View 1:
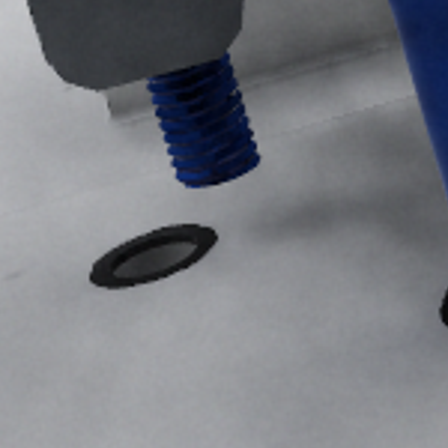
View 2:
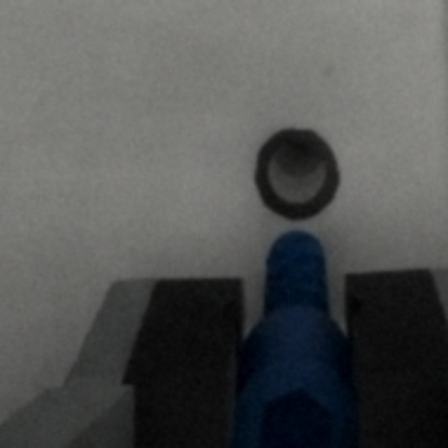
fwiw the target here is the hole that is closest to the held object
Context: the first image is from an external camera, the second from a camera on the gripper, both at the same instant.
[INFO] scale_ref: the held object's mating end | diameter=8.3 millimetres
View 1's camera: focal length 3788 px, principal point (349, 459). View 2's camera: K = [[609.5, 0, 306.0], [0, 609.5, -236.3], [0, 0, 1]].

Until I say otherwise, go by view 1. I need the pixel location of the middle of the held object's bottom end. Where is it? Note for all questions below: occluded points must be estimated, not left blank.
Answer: (218, 170)
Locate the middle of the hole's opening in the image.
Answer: (153, 255)
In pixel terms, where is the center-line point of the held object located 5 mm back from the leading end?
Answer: (203, 121)
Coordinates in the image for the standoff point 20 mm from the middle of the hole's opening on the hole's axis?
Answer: (86, 63)
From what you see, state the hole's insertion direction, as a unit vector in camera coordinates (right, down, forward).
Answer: [0.29, 0.86, 0.41]
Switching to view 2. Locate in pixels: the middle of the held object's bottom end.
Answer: (296, 261)
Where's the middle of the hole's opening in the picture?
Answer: (296, 173)
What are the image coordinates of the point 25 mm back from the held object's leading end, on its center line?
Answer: (294, 406)
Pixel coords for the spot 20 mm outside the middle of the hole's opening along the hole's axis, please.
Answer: (292, 245)
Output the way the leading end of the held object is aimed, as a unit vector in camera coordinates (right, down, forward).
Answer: [-0.01, 0.21, 0.98]
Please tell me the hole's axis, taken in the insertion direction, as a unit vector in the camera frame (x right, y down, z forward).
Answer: [0.01, 0.22, 0.98]
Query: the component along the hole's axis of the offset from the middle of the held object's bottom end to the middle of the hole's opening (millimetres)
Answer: 6.4 mm
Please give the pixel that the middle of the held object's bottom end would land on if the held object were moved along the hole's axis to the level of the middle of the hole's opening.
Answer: (297, 236)
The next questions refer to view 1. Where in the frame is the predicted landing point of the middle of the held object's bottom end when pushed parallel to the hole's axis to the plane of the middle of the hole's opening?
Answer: (239, 231)
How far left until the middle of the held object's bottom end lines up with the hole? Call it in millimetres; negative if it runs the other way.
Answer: 8.4
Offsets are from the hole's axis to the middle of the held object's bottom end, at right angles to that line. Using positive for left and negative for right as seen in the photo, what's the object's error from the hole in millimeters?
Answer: -8.4 mm
